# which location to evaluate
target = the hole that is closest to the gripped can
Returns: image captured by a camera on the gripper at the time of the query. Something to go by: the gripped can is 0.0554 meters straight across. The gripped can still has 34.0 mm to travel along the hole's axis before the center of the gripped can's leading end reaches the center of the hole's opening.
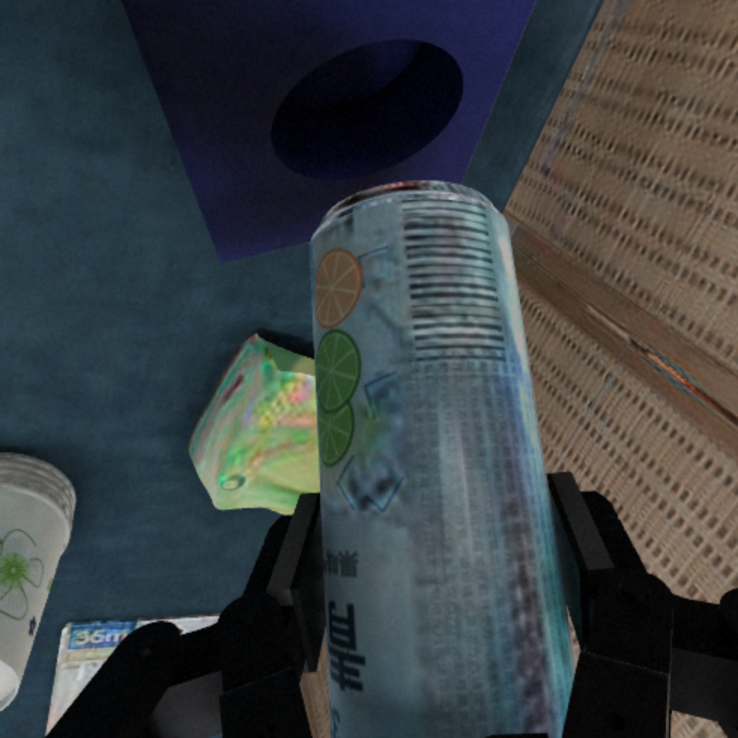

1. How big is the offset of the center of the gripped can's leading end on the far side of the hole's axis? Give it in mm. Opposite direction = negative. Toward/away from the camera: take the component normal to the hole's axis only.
4
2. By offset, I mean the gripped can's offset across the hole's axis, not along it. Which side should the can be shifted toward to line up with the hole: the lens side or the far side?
the lens side
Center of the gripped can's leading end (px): (406, 225)
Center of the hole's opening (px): (368, 119)
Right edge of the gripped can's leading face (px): (495, 210)
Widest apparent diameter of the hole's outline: 204 px
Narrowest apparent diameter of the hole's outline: 123 px
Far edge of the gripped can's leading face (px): (418, 258)
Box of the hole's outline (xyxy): [271, 39, 463, 179]
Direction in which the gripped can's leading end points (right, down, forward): [-0.07, -0.95, 0.29]
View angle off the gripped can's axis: 64°
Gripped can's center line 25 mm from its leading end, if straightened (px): (436, 304)
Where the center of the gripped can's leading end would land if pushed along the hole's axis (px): (369, 128)
